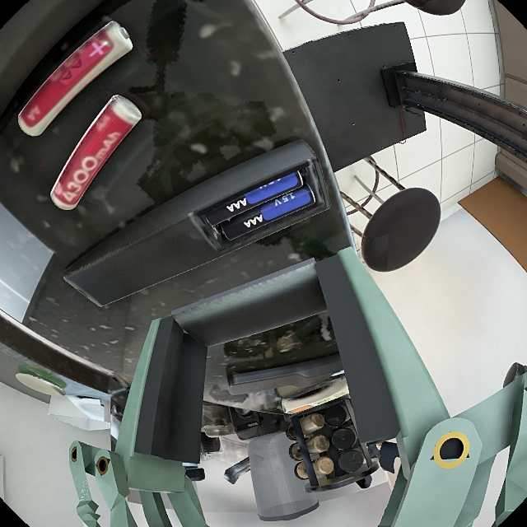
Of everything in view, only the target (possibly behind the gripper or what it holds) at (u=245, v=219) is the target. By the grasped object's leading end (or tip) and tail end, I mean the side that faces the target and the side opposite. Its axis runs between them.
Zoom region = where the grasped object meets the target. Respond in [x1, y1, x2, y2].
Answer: [90, 50, 380, 340]
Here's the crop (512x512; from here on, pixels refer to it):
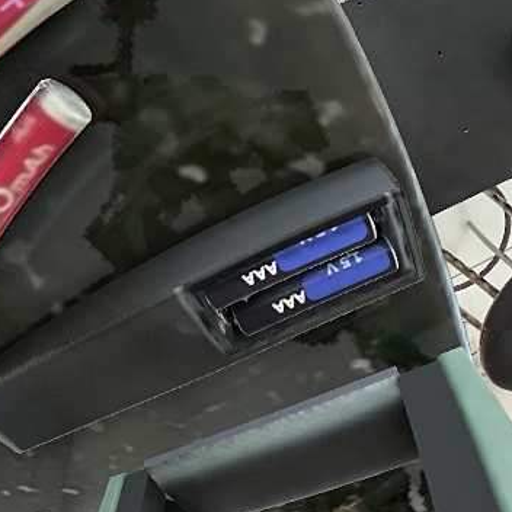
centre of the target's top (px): [275, 298]
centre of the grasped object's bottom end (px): [286, 457]
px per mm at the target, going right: 4.2
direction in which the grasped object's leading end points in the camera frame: [-0.05, -0.64, 0.77]
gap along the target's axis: 36.3 mm
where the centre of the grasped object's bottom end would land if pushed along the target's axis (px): [259, 342]
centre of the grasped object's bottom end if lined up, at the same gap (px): [309, 412]

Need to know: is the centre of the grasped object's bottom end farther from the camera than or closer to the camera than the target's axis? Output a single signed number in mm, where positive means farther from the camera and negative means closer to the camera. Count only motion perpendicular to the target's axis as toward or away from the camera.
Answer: 11.8

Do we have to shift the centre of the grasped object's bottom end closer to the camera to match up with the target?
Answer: yes

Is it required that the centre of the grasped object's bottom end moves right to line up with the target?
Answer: yes

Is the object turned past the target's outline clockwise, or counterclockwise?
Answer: counterclockwise

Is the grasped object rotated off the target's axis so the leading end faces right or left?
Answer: right

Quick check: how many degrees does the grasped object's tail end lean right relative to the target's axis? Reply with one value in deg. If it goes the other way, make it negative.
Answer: -9

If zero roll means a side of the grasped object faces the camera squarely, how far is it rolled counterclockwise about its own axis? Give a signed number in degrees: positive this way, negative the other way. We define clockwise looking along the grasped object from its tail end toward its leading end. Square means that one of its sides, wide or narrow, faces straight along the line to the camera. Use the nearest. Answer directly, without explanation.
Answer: 27

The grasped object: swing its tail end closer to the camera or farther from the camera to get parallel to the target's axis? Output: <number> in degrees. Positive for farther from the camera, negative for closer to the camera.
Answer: 6
